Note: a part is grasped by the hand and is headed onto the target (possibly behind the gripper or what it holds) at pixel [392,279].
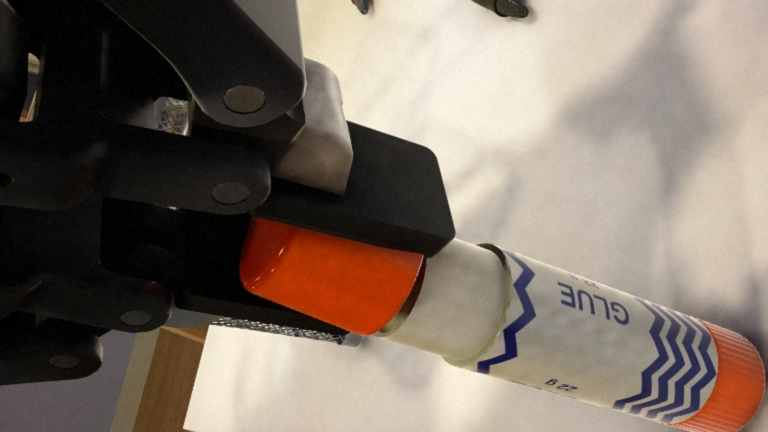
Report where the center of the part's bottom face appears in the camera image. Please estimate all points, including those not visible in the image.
(385, 268)
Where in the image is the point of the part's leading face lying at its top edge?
(411, 202)
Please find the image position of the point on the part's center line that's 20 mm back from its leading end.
(293, 229)
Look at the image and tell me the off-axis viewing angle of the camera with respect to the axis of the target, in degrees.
61°
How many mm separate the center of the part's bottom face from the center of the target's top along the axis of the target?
4.7 mm
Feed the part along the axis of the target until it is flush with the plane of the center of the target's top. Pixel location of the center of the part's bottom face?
(406, 274)
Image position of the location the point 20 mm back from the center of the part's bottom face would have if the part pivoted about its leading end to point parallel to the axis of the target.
(291, 237)
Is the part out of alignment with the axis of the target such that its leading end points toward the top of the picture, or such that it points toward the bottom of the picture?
Down
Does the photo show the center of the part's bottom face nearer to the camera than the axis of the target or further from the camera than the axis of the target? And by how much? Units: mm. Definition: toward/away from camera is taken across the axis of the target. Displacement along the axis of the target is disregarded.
Nearer, 4.7 mm
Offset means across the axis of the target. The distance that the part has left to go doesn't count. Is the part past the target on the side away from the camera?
No
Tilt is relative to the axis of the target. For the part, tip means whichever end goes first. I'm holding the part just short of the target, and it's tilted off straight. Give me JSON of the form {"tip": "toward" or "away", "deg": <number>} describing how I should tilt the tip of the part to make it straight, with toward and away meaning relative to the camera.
{"tip": "away", "deg": 3}
